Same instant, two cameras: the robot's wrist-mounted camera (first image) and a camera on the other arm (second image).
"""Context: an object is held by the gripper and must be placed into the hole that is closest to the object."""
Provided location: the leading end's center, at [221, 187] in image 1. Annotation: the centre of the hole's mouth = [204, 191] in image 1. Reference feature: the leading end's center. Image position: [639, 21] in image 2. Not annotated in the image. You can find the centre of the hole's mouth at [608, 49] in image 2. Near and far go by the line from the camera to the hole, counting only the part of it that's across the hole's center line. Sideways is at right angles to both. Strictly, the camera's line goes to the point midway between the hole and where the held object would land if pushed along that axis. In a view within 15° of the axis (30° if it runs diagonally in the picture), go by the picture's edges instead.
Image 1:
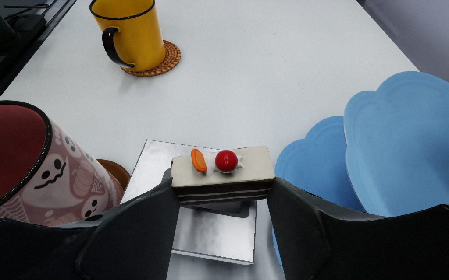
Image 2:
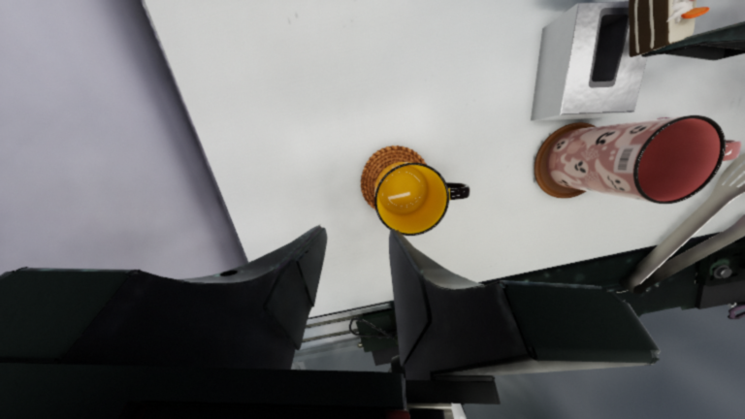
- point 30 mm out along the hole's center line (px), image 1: [202, 178]
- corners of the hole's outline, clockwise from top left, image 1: [172, 169], [244, 180], [241, 214], [162, 202]
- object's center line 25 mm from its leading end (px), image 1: [222, 172]
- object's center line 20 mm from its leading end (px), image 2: [663, 10]
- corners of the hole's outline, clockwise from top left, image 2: [602, 14], [629, 13], [614, 81], [589, 82]
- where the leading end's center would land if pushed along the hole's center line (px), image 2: [614, 33]
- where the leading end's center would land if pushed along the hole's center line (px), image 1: [221, 196]
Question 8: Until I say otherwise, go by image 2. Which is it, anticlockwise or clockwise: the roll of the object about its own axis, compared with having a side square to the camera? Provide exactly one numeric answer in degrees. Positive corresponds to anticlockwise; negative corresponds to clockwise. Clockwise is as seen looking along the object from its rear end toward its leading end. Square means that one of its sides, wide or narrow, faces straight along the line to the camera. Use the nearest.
-8
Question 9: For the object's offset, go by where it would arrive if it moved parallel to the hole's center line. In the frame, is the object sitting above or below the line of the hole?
Above
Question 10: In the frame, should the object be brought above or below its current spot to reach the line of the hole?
Below
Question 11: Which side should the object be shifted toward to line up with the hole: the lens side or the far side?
the lens side
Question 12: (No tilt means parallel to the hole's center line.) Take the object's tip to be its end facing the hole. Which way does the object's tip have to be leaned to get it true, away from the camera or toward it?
Toward
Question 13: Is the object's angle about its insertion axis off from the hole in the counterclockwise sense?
Yes.
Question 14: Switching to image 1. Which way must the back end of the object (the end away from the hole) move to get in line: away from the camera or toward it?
Toward it
